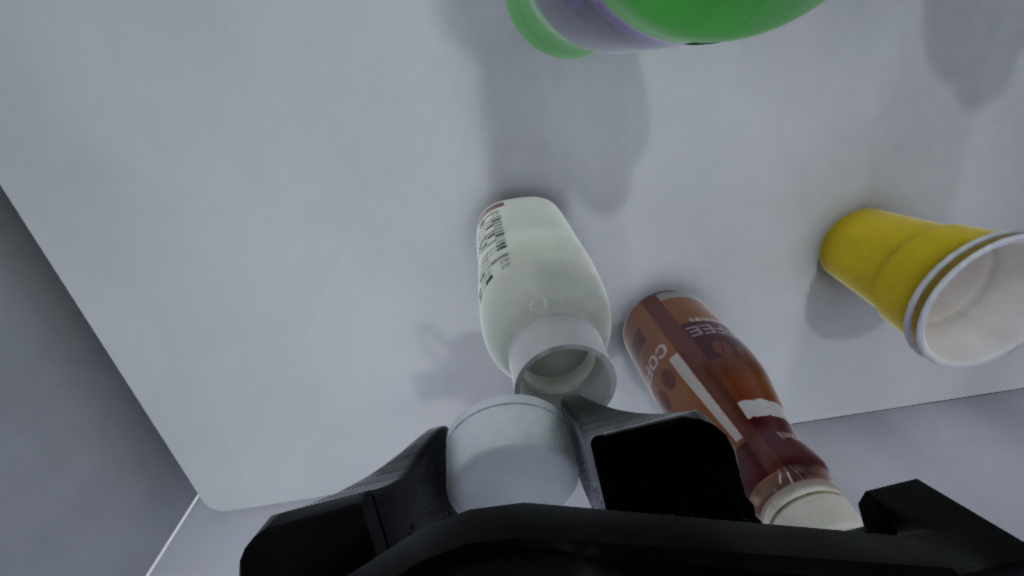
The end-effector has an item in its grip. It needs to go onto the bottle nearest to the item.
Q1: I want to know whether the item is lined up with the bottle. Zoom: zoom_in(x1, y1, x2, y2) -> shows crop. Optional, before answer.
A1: zoom_in(260, 166, 670, 576)
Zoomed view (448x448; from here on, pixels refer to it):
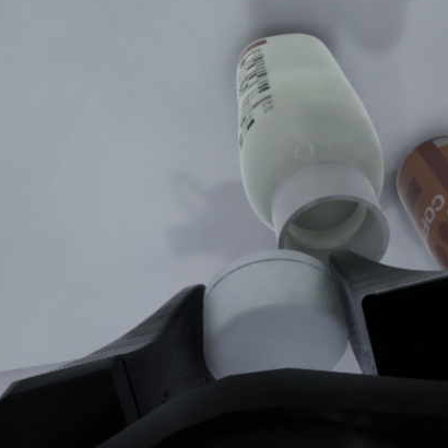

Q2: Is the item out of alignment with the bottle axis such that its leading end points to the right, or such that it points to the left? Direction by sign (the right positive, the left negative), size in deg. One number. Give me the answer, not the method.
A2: -1

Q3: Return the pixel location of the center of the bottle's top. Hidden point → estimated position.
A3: (334, 242)

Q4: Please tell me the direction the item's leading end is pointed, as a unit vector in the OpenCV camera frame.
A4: [-0.11, -0.49, 0.86]

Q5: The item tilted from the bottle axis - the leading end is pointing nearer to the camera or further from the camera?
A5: Nearer

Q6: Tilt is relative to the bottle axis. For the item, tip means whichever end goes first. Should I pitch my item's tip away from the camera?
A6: Yes.

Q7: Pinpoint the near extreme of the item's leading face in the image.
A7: (258, 251)

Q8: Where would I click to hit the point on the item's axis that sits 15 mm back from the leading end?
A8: (276, 344)

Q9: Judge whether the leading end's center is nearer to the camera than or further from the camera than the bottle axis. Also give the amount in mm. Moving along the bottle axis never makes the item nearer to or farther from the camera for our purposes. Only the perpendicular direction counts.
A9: Further, 10 mm

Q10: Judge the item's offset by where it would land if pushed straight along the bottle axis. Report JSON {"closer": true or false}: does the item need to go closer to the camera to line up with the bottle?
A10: {"closer": true}

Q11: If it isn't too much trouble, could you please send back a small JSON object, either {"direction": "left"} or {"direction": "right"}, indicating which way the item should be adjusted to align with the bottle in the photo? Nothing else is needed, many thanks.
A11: {"direction": "right"}

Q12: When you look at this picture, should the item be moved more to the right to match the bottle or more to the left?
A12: right

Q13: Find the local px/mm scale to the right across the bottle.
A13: 3.4

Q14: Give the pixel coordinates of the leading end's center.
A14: (270, 299)

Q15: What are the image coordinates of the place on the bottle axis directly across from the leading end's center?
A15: (339, 258)

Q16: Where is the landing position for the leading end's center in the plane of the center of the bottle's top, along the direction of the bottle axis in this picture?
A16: (268, 282)

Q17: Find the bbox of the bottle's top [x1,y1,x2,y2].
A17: [277, 194, 390, 285]
